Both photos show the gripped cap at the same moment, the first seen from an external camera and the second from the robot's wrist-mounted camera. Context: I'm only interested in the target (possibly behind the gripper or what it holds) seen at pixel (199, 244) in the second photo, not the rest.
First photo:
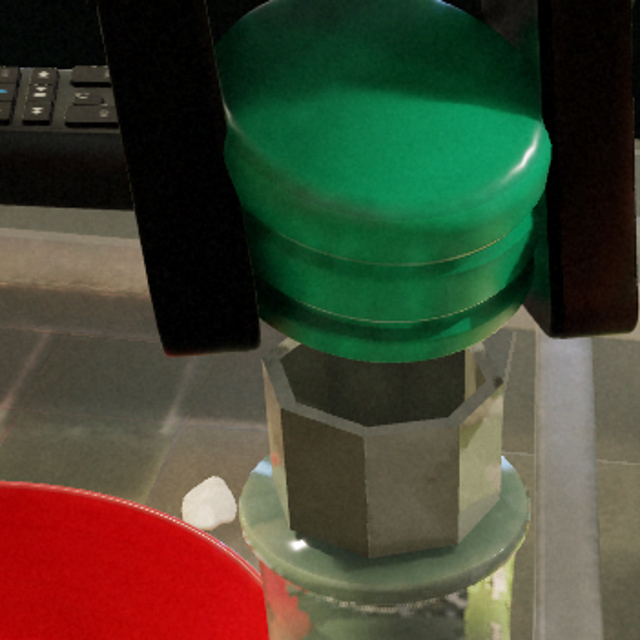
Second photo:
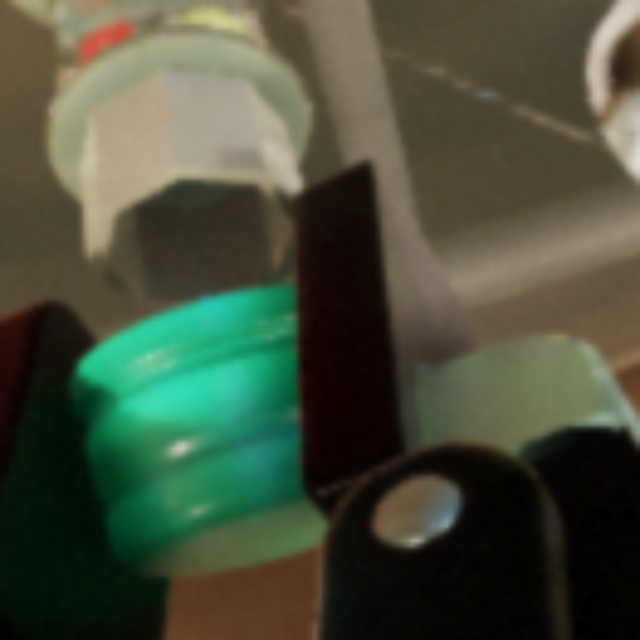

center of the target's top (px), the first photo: [384, 370]
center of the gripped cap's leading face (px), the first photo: [380, 243]
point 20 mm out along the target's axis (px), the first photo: [378, 159]
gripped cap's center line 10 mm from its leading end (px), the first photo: [382, 156]
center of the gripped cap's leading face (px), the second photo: [218, 350]
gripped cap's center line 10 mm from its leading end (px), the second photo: [252, 459]
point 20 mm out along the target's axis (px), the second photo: [232, 422]
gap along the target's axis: 12.4 mm
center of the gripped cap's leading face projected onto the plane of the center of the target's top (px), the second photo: [198, 243]
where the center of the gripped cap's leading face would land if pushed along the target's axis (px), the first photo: [384, 369]

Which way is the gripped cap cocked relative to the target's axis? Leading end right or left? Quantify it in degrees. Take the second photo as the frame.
6 degrees left

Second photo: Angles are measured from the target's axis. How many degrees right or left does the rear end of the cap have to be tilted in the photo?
6° left.

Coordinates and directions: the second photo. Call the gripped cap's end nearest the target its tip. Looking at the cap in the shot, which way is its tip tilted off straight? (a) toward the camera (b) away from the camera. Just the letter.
a

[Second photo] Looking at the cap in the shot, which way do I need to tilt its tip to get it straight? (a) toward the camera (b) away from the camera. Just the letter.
b

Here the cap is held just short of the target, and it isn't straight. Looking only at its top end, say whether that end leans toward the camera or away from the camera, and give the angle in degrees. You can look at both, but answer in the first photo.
Toward the camera, 19°
